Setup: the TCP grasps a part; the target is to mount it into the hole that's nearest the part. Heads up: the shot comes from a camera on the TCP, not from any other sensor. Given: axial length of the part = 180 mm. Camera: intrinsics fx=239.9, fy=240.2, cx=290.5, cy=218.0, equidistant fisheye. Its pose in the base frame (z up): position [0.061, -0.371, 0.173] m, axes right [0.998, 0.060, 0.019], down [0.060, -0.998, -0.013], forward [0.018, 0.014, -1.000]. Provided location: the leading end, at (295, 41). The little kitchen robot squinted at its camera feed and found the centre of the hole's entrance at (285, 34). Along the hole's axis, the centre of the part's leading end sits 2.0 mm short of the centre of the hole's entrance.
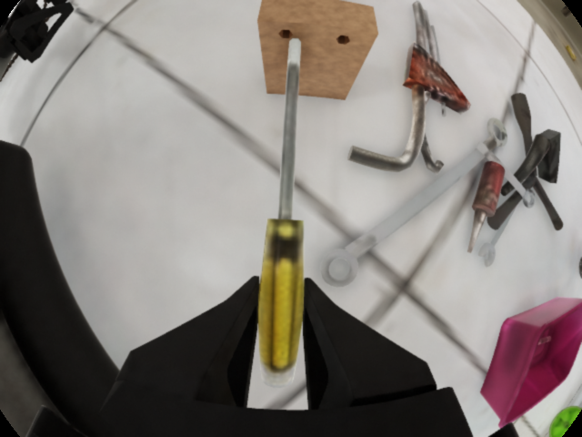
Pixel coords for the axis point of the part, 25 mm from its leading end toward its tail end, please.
(292, 75)

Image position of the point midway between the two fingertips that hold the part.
(281, 287)

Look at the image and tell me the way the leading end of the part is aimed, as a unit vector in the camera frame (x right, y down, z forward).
[0.06, -1.00, 0.03]

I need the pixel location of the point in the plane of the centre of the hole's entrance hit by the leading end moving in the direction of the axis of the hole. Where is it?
(295, 39)

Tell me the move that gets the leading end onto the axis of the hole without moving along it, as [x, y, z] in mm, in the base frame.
[-5.4, 0.0, 3.9]

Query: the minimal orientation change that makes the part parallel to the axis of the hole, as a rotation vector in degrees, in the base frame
[1, 0, 0]

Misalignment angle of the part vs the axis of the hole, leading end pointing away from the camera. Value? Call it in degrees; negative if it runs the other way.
1

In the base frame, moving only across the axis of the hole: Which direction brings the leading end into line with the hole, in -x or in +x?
-x

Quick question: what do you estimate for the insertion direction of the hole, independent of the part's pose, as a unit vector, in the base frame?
[0.00, 1.00, 0.00]

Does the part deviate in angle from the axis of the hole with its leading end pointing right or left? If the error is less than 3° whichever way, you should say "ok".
ok

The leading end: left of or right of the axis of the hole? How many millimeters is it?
6 mm right

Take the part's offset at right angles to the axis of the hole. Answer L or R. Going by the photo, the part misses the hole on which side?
R

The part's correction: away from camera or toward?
Toward the camera.

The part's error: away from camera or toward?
Away from the camera.

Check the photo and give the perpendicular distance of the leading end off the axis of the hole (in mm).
7
